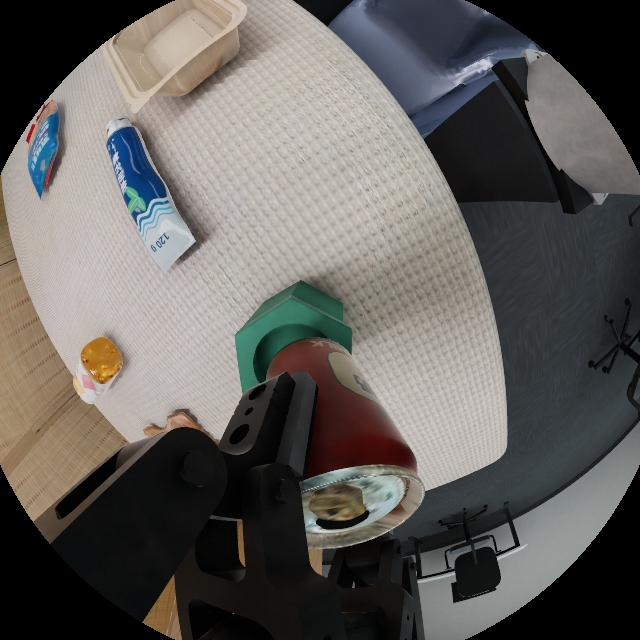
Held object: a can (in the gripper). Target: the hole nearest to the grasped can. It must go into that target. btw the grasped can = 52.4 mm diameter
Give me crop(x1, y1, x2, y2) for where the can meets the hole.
crop(100, 250, 430, 580)
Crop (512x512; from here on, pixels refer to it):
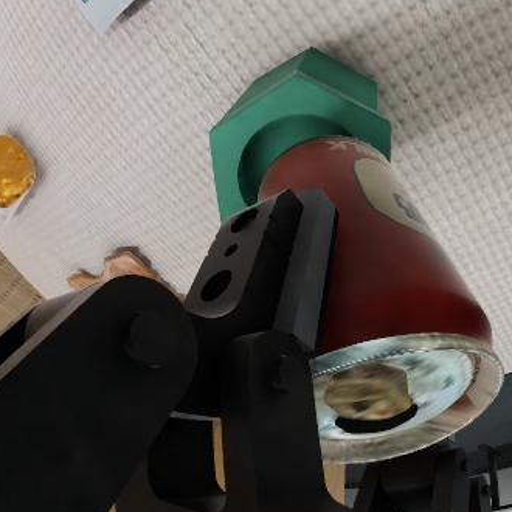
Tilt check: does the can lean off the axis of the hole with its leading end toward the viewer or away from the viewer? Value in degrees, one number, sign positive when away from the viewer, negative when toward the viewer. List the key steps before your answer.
If it were straight, the can would be seen about 24° from end-on
It's seen about 31° from end-on
Its tail end leans 31 - 24 = 7° away from the viewer, so its leading end points toward the viewer
Answer: -7
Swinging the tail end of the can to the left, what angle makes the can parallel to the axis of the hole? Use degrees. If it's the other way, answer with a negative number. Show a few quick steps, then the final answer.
Leading end at (329, 200)
50 mm back along its center line: (352, 294)
If it were straight, that would be at (347, 279)
The difference has a component of 3.0 px to the right
At about 3.95 px/mm, that's 3.0 / 3.95 = 0.8 mm
Its tail end leans asin(0.8 / 50) = 1° that way, so its leading end points to the left
Answer: 1
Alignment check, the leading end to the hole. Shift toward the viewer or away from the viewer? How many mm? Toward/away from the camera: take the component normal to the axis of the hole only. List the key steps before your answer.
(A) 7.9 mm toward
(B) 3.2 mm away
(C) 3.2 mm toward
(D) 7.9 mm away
Leading end at (329, 200), hole at (302, 178)
Gap along the axis ≈ 18.9 mm
Pushed straight in, it lands at (325, 182)
Its miss has a component of 7.1 px away from the viewer
Scale that way ≈ 2.24 px/mm
Offset = 7.1 / 2.24 = 3.2 mm
Answer: C
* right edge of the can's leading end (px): (397, 189)
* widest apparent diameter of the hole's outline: 130 px
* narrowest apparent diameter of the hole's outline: 121 px
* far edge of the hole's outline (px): (311, 235)
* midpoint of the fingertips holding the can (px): (356, 296)
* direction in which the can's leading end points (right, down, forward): [-0.14, -0.27, 0.95]
